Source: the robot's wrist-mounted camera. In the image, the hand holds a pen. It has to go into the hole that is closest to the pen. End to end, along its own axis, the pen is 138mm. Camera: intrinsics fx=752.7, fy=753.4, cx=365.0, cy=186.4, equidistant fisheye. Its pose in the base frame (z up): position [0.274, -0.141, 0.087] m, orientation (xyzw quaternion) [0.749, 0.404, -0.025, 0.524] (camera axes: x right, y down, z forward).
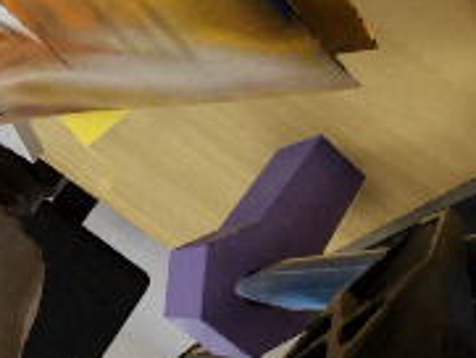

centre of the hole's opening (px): (259, 289)
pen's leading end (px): (243, 287)
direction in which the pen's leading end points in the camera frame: [-0.61, 0.16, 0.78]
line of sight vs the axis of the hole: 27 degrees
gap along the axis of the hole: 1.6 mm
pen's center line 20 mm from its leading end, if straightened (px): (287, 287)
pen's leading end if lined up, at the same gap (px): (262, 289)
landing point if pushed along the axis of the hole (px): (240, 288)
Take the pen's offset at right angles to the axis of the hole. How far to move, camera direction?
4.9 mm away from the camera.
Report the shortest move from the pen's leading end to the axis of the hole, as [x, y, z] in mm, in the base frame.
[4.2, 0.0, -2.6]
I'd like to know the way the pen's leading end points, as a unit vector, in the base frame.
[-0.01, -1.00, 0.05]
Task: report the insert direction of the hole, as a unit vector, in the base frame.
[0.00, -1.00, 0.00]
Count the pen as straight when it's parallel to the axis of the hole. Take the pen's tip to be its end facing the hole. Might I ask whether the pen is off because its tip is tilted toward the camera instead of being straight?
Yes
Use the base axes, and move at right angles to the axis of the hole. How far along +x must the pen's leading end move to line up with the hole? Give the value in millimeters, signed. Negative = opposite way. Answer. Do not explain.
4.2
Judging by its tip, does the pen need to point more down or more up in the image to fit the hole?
up
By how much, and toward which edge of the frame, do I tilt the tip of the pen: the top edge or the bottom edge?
2° toward the top edge
